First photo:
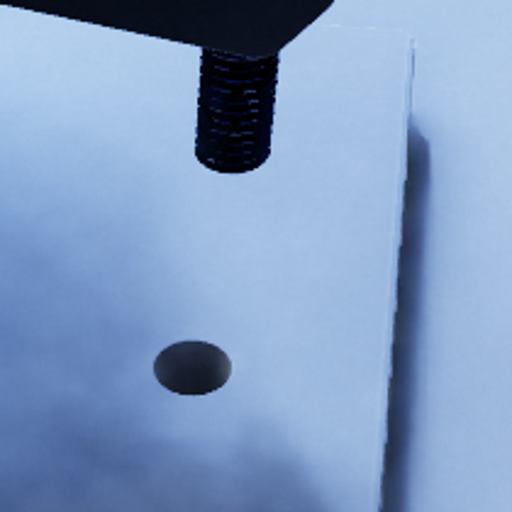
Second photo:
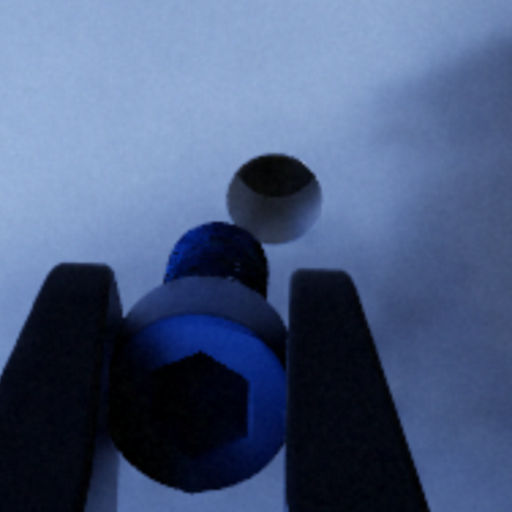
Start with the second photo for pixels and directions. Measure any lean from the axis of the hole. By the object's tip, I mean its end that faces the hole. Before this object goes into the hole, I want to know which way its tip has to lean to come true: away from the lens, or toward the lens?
Toward the lens
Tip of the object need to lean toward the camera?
Yes
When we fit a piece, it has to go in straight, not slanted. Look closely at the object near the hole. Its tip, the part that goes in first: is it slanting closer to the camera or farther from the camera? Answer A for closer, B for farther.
B
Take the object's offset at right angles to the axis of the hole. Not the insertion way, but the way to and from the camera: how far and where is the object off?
3.6 mm too close to the camera
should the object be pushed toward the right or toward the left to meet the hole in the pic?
toward the right
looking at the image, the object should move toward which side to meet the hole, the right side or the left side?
the right side
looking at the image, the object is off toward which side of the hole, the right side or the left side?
the left side
